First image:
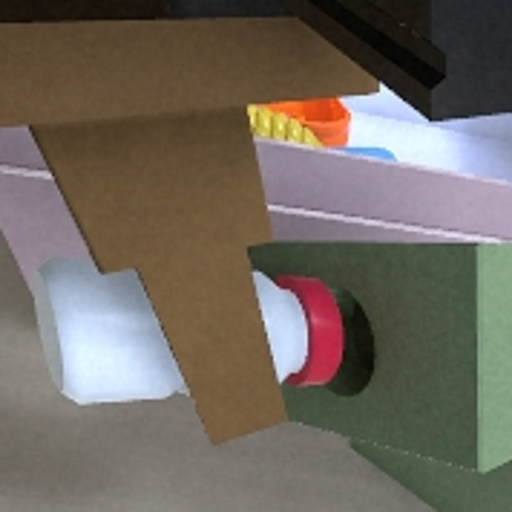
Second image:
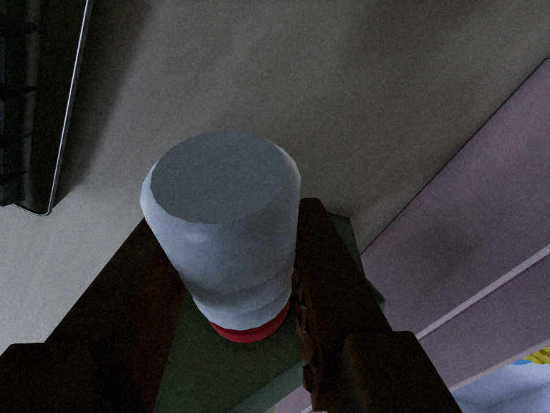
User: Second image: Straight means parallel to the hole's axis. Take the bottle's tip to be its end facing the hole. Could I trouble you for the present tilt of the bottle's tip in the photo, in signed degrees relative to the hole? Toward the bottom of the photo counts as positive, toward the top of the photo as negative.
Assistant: +2°
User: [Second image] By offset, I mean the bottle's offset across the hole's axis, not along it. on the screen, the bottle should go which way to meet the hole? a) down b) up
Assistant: b
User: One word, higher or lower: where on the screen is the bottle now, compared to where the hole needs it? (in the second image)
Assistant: lower
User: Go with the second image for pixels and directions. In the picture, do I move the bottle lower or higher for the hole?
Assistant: Move it higher in the picture.
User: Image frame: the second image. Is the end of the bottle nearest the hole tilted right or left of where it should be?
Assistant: left
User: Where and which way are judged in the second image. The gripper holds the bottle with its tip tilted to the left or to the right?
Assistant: The tip is tilted to the left.
